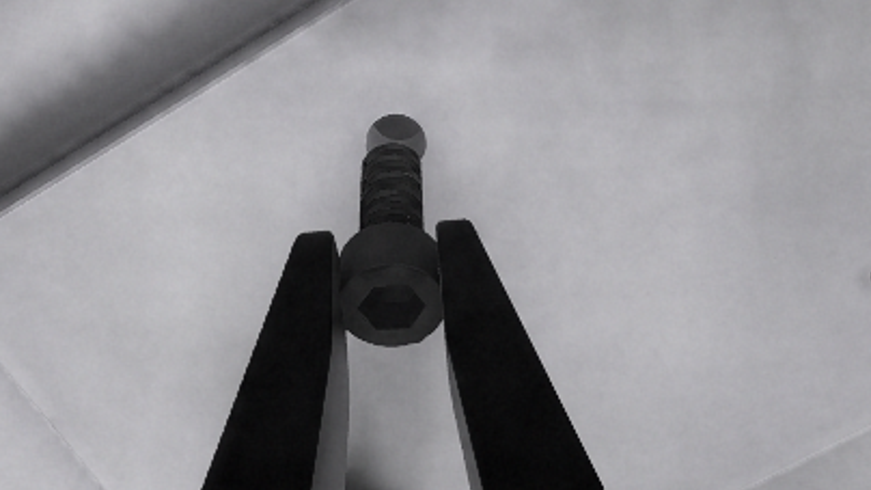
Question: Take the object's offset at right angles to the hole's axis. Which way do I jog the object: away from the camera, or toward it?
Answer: away

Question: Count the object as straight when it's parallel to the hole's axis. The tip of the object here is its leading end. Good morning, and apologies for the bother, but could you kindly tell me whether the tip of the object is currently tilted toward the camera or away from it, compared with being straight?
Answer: Toward

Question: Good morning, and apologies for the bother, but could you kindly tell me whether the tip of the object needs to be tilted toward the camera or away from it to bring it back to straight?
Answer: Away

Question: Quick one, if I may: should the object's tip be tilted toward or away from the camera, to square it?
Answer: Away

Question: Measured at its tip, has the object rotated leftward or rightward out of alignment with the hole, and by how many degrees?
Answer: Leftward, 3°

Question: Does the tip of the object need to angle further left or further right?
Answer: Further right

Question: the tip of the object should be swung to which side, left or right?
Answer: right
